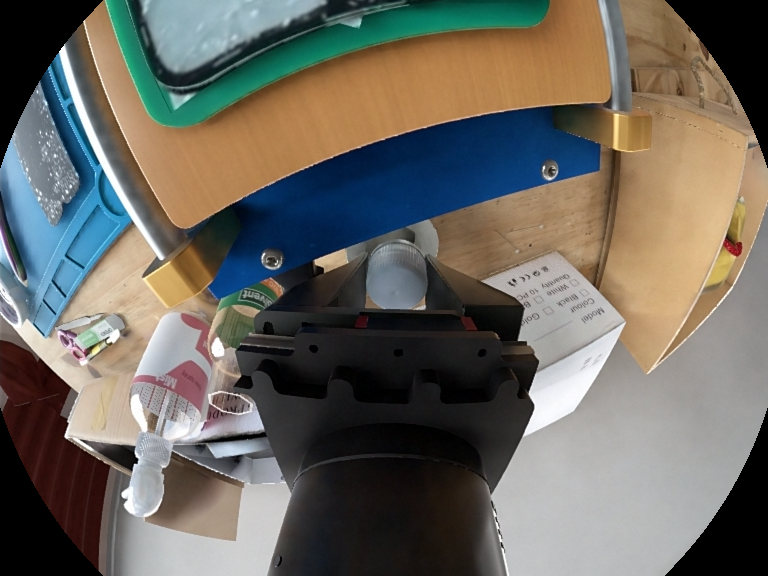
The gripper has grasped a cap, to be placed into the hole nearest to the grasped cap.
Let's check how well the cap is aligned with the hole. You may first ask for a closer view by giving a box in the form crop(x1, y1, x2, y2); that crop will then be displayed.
crop(320, 180, 430, 290)
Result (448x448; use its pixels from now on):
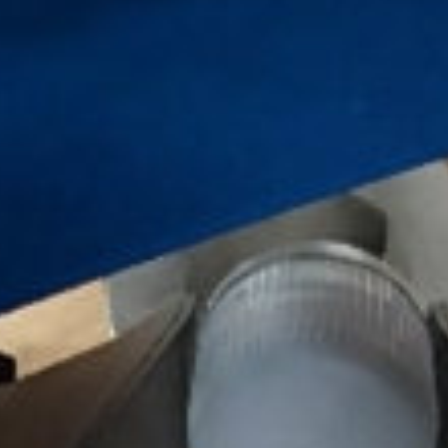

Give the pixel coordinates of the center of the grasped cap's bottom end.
(315, 341)

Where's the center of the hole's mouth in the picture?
(300, 293)

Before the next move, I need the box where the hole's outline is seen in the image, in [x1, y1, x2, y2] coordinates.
[183, 187, 412, 388]

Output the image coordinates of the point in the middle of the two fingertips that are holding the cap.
(312, 394)

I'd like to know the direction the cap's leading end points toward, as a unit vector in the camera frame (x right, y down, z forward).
[0.05, -0.61, 0.79]

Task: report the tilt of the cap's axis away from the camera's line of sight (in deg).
32.7°

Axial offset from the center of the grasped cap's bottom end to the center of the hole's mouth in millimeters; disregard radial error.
8.6 mm

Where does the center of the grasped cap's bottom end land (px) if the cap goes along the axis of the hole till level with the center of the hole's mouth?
(303, 309)

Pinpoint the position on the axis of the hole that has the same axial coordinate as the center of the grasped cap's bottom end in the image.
(312, 324)

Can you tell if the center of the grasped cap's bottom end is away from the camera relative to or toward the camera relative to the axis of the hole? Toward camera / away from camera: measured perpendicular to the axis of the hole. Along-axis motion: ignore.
away

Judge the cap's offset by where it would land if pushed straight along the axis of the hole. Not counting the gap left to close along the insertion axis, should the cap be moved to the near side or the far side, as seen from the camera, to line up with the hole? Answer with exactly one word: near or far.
near

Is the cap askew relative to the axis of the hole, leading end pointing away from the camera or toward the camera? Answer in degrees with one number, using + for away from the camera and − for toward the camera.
5.0

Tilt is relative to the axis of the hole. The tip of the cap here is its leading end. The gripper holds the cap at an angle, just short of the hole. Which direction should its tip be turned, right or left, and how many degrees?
Left, 11.8 degrees

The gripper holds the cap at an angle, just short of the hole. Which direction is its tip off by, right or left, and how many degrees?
Right, 11.8 degrees
